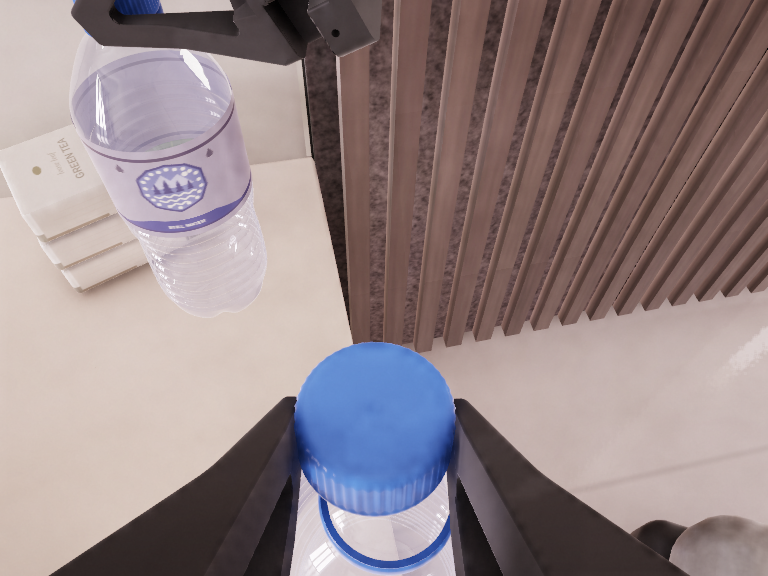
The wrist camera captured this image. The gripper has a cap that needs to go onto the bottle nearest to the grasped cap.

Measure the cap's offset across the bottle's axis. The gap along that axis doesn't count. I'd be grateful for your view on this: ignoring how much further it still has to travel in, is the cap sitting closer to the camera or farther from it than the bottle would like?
farther
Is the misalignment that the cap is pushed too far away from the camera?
Yes
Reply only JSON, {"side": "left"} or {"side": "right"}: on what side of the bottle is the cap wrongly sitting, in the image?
{"side": "left"}
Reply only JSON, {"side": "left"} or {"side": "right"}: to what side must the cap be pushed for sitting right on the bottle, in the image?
{"side": "right"}
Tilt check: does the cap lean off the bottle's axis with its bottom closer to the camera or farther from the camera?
Closer
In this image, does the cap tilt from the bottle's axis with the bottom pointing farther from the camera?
No
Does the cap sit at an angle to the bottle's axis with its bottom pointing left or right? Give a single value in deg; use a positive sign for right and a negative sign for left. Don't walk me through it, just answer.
0
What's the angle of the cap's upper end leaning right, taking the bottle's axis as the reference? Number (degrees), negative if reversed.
0
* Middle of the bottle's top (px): x=390, y=479
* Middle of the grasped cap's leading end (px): x=374, y=438
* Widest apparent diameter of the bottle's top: 134 px
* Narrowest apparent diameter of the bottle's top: 130 px
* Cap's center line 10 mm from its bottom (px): x=375, y=415
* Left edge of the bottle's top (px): x=324, y=474
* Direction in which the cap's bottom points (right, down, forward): [-0.02, 0.61, 0.79]
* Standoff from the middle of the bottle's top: 6.1 mm
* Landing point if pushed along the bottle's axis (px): x=374, y=449
